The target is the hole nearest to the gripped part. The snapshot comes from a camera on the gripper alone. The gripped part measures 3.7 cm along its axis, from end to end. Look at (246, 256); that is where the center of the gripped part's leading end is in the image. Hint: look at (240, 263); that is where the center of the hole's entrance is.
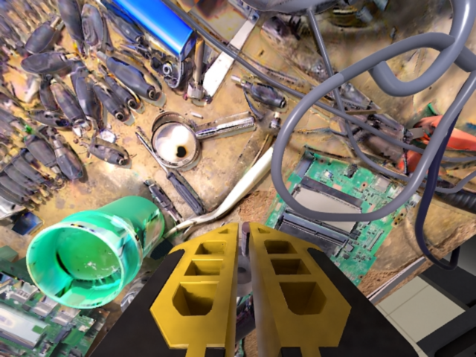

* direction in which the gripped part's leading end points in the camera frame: [0.01, 0.74, 0.67]
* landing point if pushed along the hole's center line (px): (246, 260)
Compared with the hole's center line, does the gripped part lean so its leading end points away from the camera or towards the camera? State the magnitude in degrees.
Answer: away, 0.4 degrees
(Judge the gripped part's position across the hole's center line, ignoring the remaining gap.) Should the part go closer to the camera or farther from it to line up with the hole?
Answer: Closer
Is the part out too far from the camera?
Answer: Yes
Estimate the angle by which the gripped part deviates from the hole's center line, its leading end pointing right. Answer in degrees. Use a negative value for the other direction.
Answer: 1.3
